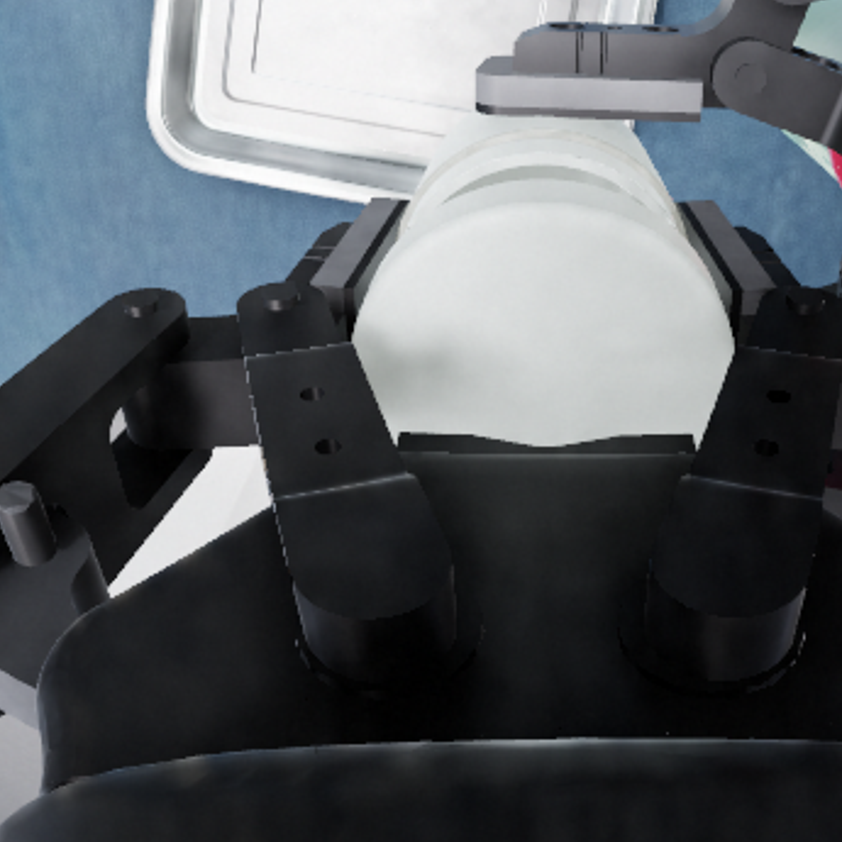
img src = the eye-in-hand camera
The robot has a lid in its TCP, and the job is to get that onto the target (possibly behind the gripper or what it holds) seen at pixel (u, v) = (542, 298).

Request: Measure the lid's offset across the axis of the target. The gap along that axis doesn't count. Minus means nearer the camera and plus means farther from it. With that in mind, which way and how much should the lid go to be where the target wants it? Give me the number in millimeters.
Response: -6 mm
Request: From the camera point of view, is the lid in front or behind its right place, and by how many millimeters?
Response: Behind, 6 mm
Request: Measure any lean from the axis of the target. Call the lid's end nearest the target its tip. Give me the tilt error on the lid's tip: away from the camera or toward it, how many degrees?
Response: Toward the camera, 2.6°
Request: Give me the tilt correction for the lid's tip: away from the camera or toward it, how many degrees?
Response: Away from the camera, 2.6°
